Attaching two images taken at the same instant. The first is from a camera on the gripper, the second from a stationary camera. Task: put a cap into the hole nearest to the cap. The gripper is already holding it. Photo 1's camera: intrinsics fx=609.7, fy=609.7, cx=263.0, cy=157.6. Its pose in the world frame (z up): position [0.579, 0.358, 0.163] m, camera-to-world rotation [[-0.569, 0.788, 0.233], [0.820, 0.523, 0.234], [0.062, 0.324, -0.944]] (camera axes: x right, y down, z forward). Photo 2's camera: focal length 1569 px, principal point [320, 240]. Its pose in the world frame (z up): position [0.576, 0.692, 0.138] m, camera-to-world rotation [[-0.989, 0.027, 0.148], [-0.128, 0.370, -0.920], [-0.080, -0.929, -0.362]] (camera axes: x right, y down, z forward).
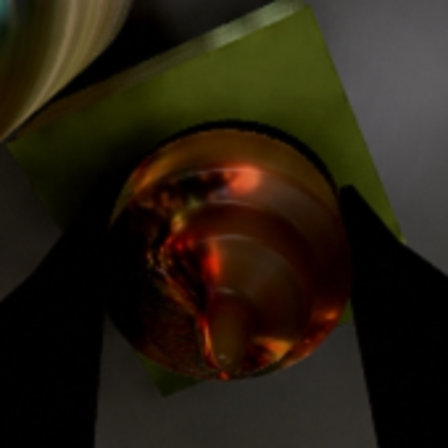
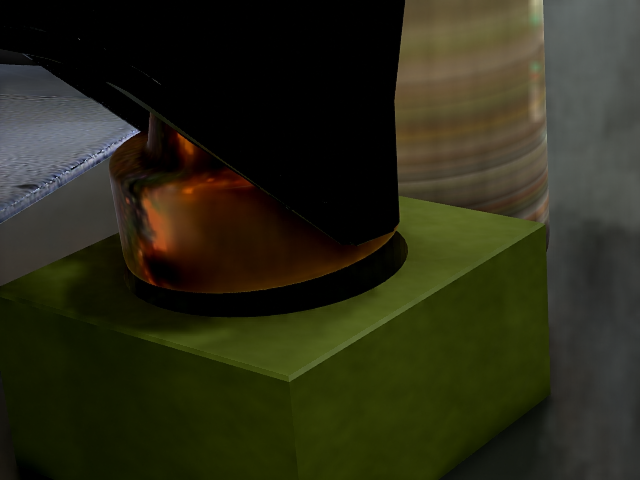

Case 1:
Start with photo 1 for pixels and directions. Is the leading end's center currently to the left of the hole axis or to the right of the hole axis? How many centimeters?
0.12 cm left

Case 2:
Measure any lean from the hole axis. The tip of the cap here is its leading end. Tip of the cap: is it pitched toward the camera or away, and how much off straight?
Toward, 3°

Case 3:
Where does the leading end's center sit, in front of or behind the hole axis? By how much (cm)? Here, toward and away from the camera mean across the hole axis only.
0.03 cm in front

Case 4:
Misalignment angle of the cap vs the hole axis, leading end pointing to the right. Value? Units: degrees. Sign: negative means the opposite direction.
1

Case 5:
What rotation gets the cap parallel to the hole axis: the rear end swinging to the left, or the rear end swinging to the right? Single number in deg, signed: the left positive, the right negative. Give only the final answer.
-1
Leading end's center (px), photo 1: [227, 235]
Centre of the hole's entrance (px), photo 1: [232, 228]
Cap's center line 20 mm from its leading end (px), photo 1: [227, 280]
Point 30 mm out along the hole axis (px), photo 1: [234, 289]
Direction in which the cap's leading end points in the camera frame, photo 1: [-0.05, -0.38, 0.92]
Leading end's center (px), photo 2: [262, 235]
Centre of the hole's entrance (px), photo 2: [265, 258]
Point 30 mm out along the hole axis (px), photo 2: [251, 118]
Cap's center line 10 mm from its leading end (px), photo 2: [255, 190]
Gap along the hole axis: 0.45 cm
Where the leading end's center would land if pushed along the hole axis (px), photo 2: [264, 256]
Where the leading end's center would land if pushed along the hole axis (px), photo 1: [227, 227]

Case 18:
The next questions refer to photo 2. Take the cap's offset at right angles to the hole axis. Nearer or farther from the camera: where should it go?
nearer

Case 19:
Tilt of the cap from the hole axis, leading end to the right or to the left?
Right

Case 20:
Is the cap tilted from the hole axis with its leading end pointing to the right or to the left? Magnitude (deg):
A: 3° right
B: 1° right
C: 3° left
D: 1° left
A
